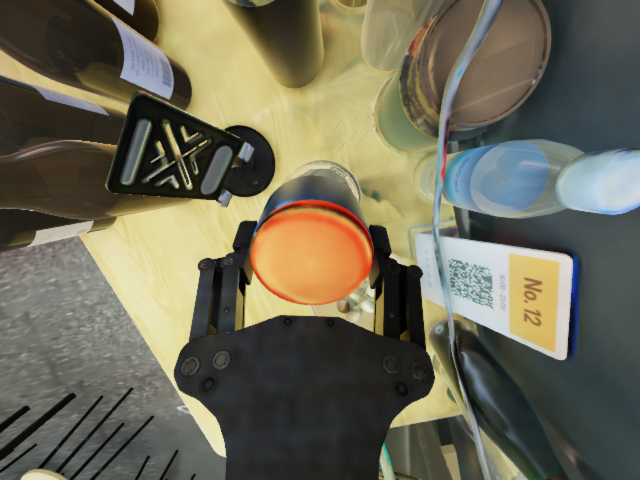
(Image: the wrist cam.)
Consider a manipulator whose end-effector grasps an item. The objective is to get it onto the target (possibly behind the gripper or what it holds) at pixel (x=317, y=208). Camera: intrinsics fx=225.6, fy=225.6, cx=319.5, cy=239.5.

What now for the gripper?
Tilt the item's back end 5 deg to the left and 15 deg toward the top of the picture, pivoting on its leading end. Shift the item 1 mm to the right and 9 mm toward the top of the picture. Then guide it straight on.
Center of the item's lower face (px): [313, 224]
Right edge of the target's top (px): [359, 208]
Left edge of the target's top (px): [275, 207]
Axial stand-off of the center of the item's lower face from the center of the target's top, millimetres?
Can't tell exactly when looking along the axis: probably 6 to 22 mm. A side view would settle it.
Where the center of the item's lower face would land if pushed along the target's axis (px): [314, 221]
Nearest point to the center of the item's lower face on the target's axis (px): [315, 210]
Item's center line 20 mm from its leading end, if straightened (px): [309, 231]
